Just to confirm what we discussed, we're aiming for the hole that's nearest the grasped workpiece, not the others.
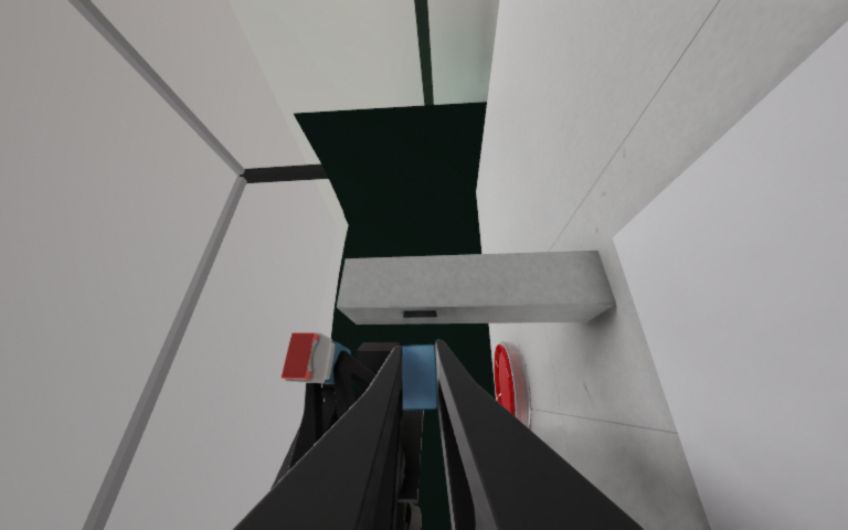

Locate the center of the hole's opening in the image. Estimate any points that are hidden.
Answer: (419, 314)
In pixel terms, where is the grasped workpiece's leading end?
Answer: (418, 344)
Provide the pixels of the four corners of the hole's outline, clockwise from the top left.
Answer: (399, 310), (436, 310), (437, 317), (403, 317)
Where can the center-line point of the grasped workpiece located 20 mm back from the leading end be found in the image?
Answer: (419, 398)
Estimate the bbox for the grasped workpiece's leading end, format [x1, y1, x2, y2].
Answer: [399, 342, 436, 346]
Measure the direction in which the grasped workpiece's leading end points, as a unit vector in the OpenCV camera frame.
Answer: [-0.03, -0.93, 0.37]
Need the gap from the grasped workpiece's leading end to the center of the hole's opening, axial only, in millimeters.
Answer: 13.2 mm
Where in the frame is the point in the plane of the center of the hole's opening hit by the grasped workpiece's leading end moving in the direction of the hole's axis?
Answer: (419, 313)
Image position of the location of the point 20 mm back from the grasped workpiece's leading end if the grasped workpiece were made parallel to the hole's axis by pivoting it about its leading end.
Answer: (417, 398)
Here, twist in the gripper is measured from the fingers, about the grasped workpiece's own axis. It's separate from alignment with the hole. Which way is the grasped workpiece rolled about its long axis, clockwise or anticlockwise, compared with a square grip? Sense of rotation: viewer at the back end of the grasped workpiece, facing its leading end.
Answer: Anticlockwise
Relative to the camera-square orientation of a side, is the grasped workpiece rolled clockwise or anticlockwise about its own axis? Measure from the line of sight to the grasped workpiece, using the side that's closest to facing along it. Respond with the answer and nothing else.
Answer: Anticlockwise
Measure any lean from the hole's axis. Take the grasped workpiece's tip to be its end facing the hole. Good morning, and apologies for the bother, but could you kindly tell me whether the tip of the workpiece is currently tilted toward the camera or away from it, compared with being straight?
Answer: Toward
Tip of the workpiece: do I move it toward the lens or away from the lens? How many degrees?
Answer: Away from the lens, 6.7°
